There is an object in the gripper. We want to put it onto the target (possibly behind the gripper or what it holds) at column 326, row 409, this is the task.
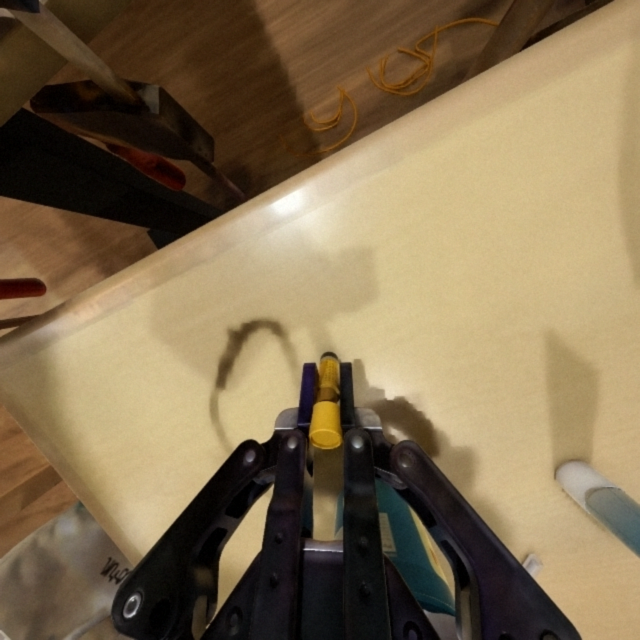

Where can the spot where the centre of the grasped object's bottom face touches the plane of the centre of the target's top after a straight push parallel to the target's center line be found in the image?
(327, 406)
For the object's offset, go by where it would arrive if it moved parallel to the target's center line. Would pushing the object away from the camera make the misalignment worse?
No
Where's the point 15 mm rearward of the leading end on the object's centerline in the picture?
(325, 439)
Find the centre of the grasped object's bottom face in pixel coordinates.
(326, 410)
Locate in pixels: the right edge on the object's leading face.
(342, 411)
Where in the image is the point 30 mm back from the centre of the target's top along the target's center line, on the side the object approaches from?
(324, 456)
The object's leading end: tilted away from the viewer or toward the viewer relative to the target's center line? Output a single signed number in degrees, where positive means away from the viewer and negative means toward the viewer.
-18
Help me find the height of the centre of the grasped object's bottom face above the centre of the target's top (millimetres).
3.5 mm
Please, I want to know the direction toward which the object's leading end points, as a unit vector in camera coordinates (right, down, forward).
[0.07, -0.52, 0.85]
